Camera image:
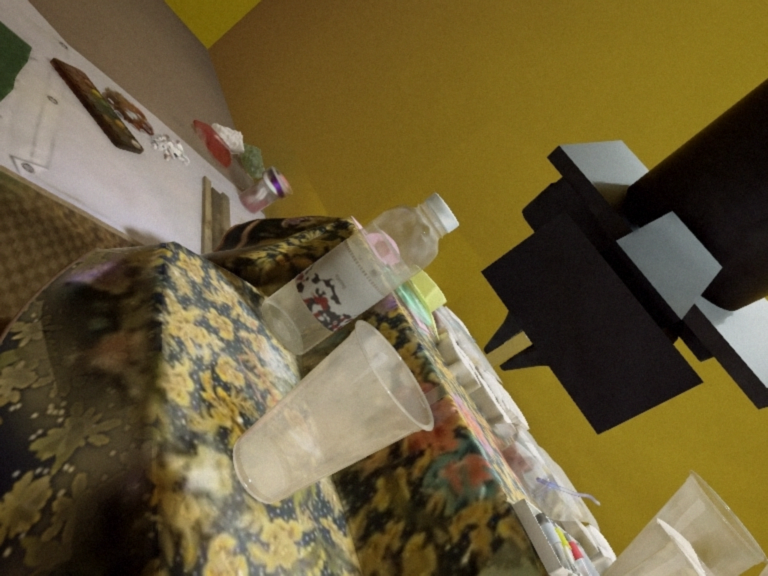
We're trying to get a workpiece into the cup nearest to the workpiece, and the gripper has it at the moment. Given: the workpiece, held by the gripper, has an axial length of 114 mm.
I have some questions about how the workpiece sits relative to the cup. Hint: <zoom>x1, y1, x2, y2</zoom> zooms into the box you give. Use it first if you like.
<zoom>260, 246, 590, 576</zoom>
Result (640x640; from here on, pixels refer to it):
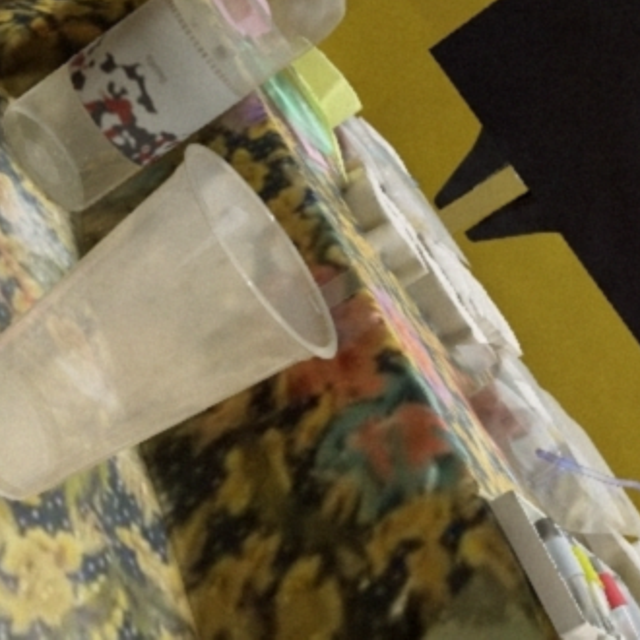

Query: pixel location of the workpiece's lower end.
(313, 305)

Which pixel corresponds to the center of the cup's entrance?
(264, 244)

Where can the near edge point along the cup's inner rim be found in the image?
(236, 257)

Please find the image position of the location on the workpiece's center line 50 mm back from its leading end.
(428, 232)

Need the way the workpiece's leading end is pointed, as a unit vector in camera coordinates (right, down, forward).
[-0.63, 0.57, 0.54]

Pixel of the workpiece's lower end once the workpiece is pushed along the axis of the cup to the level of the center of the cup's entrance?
(307, 309)

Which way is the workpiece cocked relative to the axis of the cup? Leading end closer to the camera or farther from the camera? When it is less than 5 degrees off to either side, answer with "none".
Farther

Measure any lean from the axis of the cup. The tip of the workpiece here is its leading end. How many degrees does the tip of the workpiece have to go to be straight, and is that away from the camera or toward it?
25°, toward the camera

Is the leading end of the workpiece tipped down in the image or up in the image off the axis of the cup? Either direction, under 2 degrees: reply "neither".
neither

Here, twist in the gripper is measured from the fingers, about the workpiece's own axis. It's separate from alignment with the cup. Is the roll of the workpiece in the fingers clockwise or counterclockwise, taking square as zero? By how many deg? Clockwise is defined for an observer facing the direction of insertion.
Hard to tell from this view: probably between 16 degrees clockwise and 25 degrees counterclockwise. A closer look or another angle would help.

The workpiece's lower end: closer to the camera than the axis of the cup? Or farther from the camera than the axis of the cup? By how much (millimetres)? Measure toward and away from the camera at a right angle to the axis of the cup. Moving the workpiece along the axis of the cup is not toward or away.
Hard to tell from this view: somewhere between 3 mm closer and 9 mm farther. I'd look again from closer, or from another side.

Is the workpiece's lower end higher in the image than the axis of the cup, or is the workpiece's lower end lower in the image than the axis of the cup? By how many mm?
Lower, 25 mm

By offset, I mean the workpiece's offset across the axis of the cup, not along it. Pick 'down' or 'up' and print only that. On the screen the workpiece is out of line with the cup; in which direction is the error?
down
